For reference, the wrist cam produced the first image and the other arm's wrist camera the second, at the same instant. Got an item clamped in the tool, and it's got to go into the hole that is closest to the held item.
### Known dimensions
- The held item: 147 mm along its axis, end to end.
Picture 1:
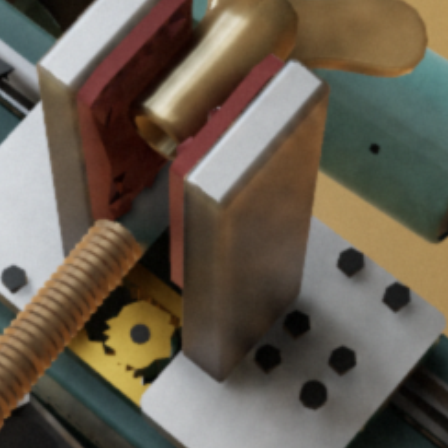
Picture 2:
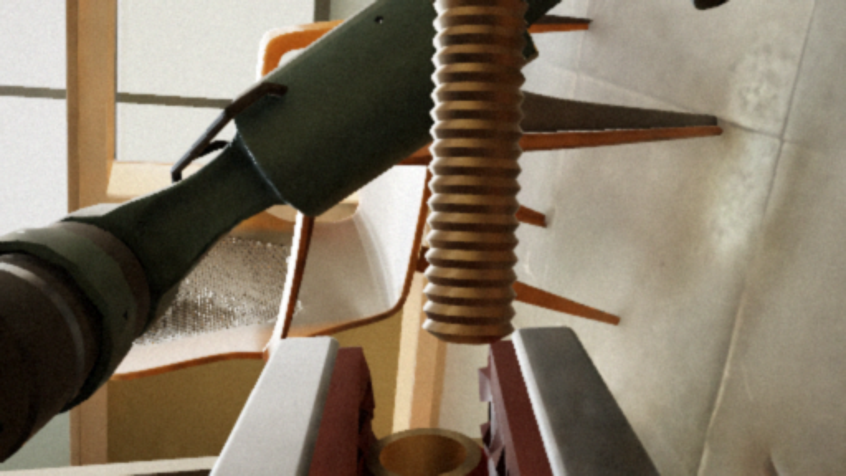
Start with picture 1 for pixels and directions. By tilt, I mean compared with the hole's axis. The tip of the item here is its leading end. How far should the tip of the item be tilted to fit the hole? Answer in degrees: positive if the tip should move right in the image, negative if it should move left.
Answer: +1.5°
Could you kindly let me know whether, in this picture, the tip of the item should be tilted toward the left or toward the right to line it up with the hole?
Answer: The tip should be tilted toward the right.
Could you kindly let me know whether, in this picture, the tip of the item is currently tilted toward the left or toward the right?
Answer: The tip is tilted toward the left.
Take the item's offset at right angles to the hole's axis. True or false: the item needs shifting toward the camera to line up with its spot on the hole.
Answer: True
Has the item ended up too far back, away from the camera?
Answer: Yes
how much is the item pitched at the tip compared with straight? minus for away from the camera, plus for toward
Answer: -12.3°
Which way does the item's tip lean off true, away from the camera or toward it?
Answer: Away
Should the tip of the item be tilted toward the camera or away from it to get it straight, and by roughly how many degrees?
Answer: Toward the camera, 12.3°
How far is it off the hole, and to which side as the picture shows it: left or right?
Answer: 4 mm to the right
